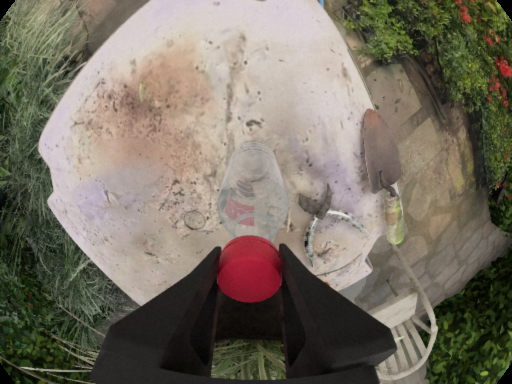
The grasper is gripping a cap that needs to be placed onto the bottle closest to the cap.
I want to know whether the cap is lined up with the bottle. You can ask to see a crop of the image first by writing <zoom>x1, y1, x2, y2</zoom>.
<zoom>190, 170, 320, 300</zoom>
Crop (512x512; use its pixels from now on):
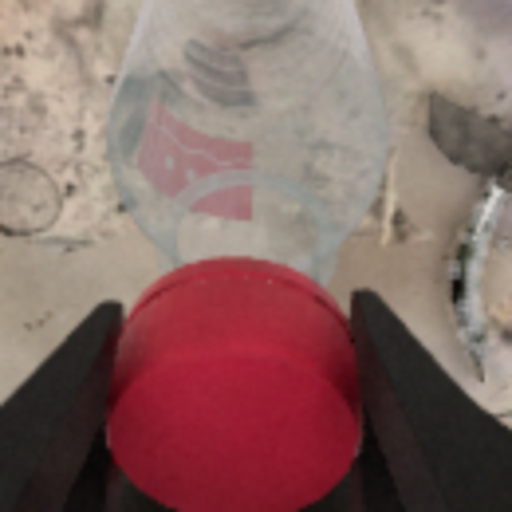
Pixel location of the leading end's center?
[236, 353]
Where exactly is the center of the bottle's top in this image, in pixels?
[246, 309]
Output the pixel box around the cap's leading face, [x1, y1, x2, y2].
[120, 256, 353, 436]
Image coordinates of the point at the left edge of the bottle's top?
[169, 307]
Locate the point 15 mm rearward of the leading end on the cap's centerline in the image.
[233, 429]
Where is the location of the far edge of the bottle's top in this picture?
[246, 364]
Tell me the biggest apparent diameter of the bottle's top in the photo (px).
153 px
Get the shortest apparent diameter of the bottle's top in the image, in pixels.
115 px
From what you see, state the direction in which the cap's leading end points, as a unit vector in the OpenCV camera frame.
[0.00, -0.35, 0.94]
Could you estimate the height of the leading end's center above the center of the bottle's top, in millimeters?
20.4 mm
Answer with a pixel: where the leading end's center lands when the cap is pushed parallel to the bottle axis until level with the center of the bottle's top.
[238, 264]
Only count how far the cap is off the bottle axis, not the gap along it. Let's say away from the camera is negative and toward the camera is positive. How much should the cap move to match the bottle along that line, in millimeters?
-9.3 mm
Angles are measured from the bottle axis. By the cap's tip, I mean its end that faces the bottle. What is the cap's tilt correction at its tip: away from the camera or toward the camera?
The tip needs 5.1° toward the camera.
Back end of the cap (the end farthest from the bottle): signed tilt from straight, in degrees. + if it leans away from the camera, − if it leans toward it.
-5.1°
